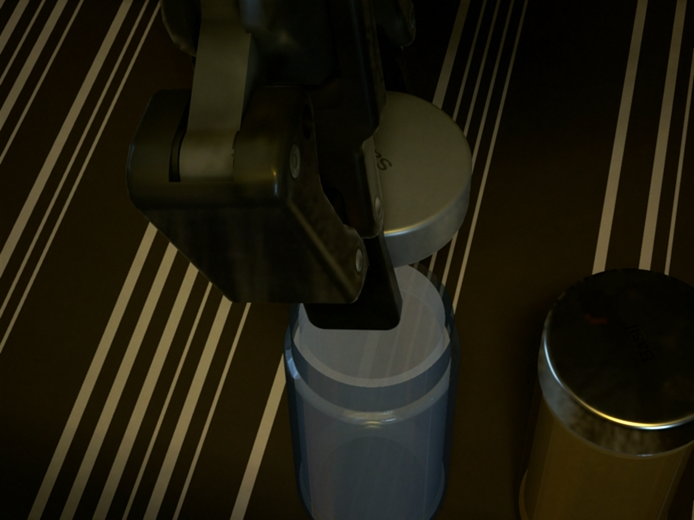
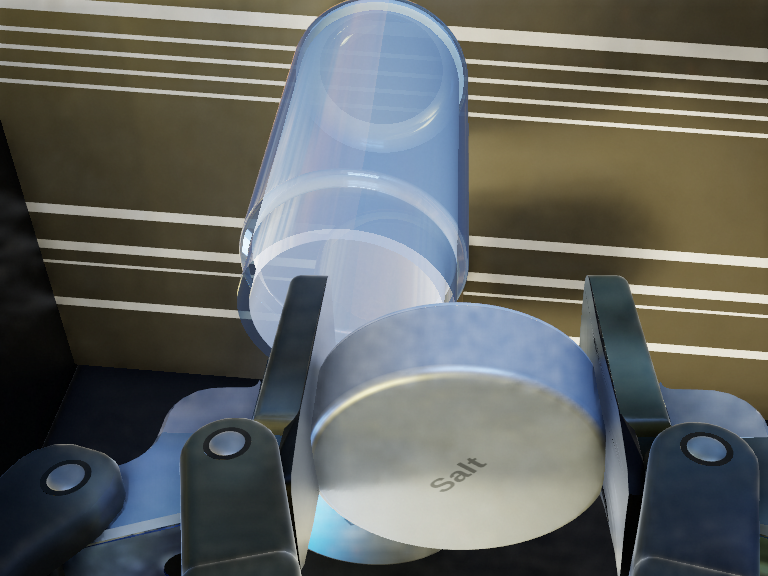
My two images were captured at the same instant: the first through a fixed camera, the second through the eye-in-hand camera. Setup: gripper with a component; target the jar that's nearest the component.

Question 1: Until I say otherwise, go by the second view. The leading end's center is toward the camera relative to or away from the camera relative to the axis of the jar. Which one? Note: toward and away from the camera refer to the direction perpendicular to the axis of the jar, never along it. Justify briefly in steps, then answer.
The second view: leading end at (455, 402), jar at (352, 271)
The first view: leading end at (373, 194), jar at (371, 342)
Let g be the gap along the axis, d the offset away from the second view's camera, and s the offset to the right in the second view
s ≈ 19.3 mm
In the second view it looks 17.9 mm out along the axis: 0.67 g + 0.74 d - 0.07 s = 17.9
In the first view it looks 0.5 mm across the axis (right is positive): 0.97 d + 0.23 s = 0.5
Solving: g = 33.2 mm, d = -4.1 mm
Final answer: Toward

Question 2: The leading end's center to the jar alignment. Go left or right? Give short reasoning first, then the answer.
Leading end at (455, 402), jar at (352, 271)
Gap along the axis ≈ 32.8 mm
Pushed straight on, it lands at (457, 263)
Its miss has a component of 104.3 px right
Scale that way ≈ 5.4 px/mm
Offset = 104.3 / 5.4 = 19.3 mm
Final answer: Left

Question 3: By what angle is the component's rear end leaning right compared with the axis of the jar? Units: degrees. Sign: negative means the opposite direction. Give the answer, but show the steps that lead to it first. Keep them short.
Leading end at (455, 402)
10 mm back along its center line: (456, 455)
If it were straight, that would be at (455, 455)
The difference has a component of 1.2 px right
At about 6.8 px/mm, that's 1.2 / 6.8 = 0.2 mm
Its rear end leans asin(0.2 / 10) = 1° that way, so its leading end points left
Final answer: 1

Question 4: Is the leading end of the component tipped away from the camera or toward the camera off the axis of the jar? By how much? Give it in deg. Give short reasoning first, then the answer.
Leading end at (455, 402)
10 mm back along its center line: (456, 455)
If it were straight, that would be at (455, 455)
The difference has a component of 0.1 px away from the camera
At about 4.09 px/mm, that's 0.1 / 4.09 = 0.0 mm
Its rear end leans asin(0.0 / 10) = 0° that way
Final answer: 0°
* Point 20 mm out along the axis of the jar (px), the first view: (371, 295)
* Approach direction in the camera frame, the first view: [0.02, 0.59, 0.81]
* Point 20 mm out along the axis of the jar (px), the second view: (340, 349)
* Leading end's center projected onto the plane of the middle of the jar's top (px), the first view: (373, 276)

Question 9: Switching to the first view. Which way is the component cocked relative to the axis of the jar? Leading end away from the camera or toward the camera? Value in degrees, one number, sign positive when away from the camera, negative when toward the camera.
-1
